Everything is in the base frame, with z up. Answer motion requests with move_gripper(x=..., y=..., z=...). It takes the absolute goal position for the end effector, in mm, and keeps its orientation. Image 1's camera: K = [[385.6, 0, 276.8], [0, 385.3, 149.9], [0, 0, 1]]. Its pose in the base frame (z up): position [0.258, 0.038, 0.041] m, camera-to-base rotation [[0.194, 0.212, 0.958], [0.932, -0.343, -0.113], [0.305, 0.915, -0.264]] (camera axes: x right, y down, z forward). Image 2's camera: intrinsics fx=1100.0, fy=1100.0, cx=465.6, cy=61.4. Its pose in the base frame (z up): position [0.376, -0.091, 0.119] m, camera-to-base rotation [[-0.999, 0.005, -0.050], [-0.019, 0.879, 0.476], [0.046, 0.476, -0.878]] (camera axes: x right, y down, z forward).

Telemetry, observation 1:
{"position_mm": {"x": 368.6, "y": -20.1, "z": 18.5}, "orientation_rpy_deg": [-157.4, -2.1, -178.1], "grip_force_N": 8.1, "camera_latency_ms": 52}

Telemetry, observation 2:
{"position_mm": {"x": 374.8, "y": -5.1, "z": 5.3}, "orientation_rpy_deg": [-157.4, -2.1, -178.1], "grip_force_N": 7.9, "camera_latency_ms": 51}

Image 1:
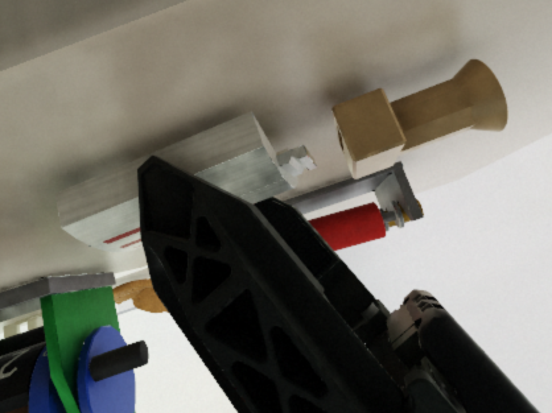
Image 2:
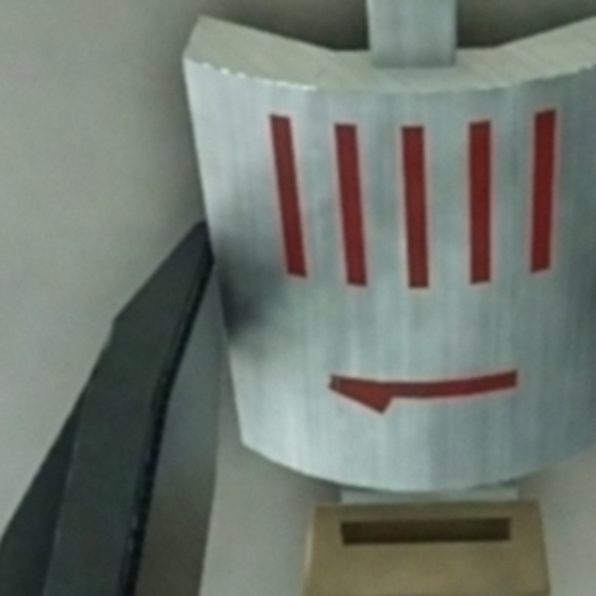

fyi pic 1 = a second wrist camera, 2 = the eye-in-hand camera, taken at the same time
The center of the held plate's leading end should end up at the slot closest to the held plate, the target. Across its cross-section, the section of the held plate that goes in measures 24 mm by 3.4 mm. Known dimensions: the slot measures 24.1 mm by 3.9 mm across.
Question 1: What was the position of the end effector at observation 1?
{"x": 368.6, "y": -20.1, "z": 18.5}
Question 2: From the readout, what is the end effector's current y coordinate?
-5.1 mm
